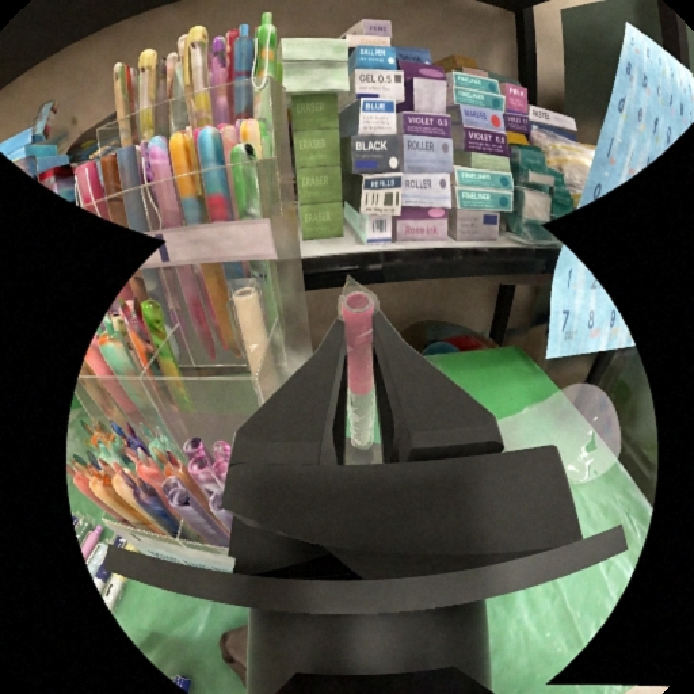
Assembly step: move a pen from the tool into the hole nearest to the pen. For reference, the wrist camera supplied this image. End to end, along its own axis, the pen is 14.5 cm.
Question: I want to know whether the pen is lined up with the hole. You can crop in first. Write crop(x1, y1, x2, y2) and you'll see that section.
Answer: crop(300, 350, 440, 490)
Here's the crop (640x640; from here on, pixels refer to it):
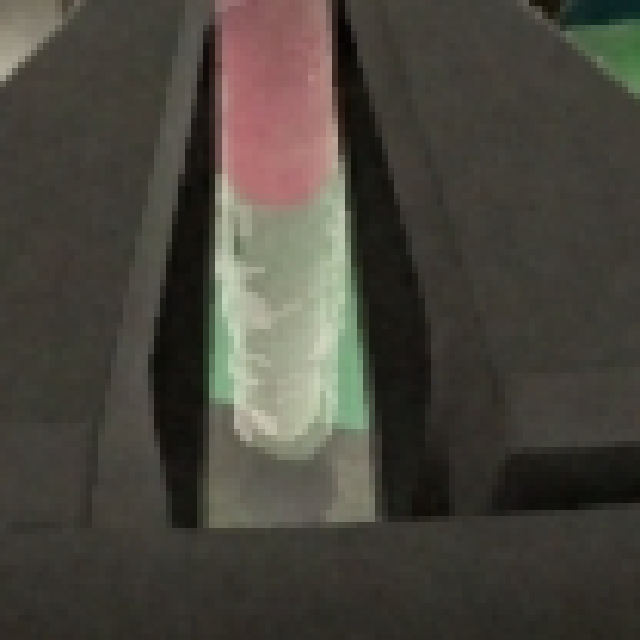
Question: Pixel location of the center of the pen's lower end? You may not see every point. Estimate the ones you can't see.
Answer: (286, 413)
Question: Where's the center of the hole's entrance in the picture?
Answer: (287, 485)
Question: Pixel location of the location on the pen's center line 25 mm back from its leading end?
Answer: (284, 352)
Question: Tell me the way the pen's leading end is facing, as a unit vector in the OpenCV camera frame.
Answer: [0.05, 0.61, 0.79]
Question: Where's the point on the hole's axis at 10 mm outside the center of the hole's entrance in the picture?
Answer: (287, 451)
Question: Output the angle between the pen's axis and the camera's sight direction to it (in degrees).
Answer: 21
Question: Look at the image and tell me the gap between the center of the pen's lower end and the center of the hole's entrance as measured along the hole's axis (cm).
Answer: 2.42
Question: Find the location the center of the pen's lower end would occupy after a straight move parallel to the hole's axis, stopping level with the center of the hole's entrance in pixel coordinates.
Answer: (287, 499)
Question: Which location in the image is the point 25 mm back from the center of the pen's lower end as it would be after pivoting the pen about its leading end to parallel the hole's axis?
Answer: (284, 309)
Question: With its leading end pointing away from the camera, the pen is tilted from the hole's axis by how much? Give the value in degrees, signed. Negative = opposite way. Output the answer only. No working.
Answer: +17
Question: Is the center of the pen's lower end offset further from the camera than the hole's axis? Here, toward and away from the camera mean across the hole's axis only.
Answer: No
